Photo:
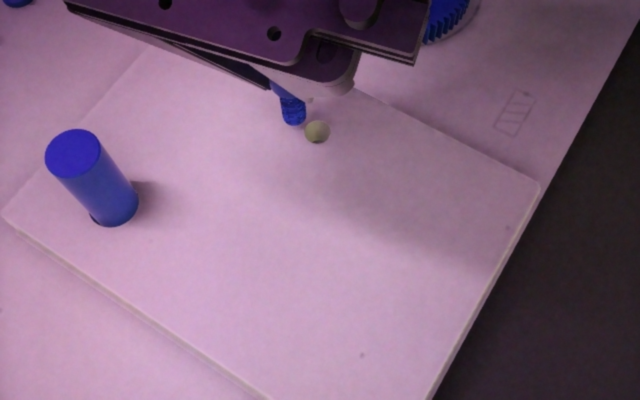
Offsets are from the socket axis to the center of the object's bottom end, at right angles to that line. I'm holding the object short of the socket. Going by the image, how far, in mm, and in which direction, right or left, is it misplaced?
7 mm, left

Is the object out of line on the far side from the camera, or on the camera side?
On the far side from the camera, 5 mm.

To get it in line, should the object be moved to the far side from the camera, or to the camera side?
To the camera side, 5 mm.

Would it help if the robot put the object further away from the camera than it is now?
No
